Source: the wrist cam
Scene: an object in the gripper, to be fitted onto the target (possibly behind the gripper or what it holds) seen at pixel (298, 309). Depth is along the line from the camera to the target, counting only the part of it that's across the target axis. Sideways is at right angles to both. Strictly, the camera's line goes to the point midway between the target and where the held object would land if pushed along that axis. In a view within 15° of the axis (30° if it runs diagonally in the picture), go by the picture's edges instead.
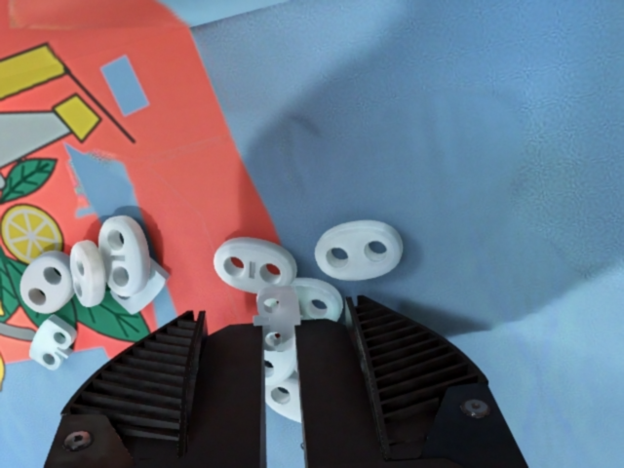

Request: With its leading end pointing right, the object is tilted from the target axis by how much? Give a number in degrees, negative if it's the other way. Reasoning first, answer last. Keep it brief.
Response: Leading end at (276, 316)
10 mm back along its center line: (277, 337)
If it were straight, that would be at (265, 335)
The difference has a component of 11.4 px right
At about 3.98 px/mm, that's 11.4 / 3.98 = 2.9 mm
Its back end leans asin(2.9 / 10) = 17° that way, so its leading end points left
Answer: -17

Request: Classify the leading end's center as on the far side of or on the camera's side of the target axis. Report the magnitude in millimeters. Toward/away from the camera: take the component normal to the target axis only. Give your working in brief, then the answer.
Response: Leading end at (276, 316), target at (298, 309)
Gap along the axis ≈ 4.5 mm
Pushed straight on, it lands at (281, 307)
Its miss has a component of 6.7 px away from the camera
Scale that way ≈ 3.1 px/mm
Offset = 6.7 / 3.1 = 2.2 mm
Answer: 2.2 mm to the far side

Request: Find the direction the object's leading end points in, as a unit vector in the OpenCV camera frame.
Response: [-0.07, -0.42, 0.91]

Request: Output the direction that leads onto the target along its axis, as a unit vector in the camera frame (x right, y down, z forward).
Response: [0.24, -0.39, 0.89]

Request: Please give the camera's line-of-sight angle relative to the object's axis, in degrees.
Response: 32

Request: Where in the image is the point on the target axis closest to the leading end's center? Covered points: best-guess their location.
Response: (294, 317)
